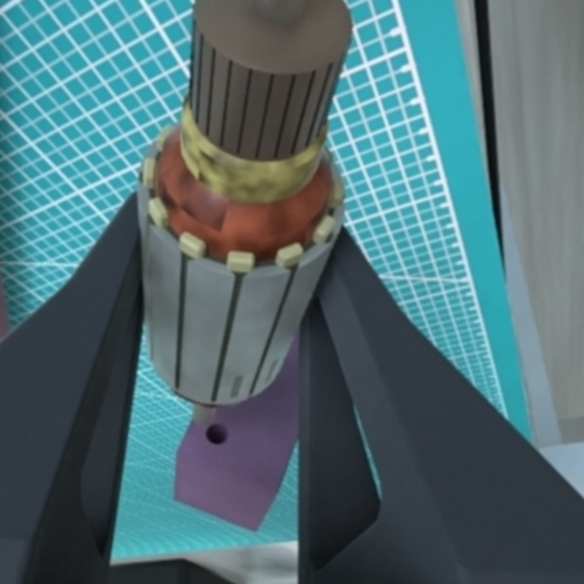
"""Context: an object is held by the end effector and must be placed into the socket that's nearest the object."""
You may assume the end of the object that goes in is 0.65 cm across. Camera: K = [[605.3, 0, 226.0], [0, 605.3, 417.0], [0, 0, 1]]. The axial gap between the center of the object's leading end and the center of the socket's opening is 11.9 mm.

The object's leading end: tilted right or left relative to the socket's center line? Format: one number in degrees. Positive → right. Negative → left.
-1
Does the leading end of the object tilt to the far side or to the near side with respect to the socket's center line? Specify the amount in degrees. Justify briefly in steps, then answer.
Leading end at (202, 416)
50 mm back along its center line: (216, 337)
If it were straight, that would be at (215, 323)
The difference has a component of 13.2 px to the near side
At about 3.77 px/mm, that's 13.2 / 3.77 = 3.5 mm
Its tail end leans asin(3.5 / 50) = 4° that way, so its leading end points to the far side
=> far side, 4°
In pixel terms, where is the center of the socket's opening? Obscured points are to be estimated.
(217, 434)
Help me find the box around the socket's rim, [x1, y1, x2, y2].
[205, 423, 228, 444]
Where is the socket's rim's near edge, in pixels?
(215, 444)
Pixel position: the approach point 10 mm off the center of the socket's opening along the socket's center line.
(219, 421)
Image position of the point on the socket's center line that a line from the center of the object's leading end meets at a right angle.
(220, 418)
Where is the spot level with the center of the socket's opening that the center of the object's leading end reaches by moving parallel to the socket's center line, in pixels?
(200, 432)
